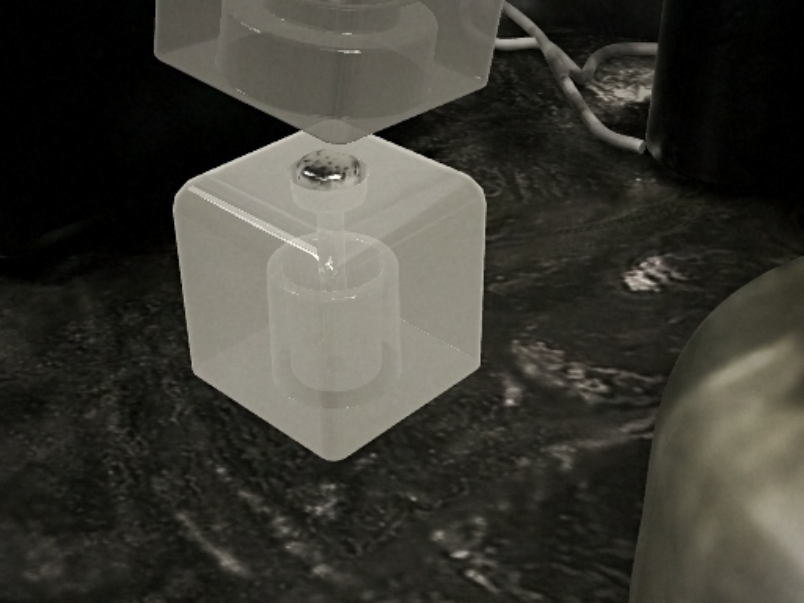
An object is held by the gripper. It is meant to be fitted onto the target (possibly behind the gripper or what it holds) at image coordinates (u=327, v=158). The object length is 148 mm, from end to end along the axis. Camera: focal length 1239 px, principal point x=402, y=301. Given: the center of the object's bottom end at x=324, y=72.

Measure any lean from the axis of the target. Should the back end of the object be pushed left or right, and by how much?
Left, 8°
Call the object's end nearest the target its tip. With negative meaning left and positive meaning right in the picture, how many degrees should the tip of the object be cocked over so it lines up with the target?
8°
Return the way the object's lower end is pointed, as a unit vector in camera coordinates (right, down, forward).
[-0.14, 0.83, 0.54]
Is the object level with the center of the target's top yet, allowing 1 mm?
No
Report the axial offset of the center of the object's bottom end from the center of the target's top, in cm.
1.8 cm
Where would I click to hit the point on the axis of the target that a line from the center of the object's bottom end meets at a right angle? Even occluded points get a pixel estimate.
x=324, y=72
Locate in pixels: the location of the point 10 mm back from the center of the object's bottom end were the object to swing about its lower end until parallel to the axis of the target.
x=321, y=21
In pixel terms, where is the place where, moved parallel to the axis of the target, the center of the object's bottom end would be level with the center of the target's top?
x=327, y=157
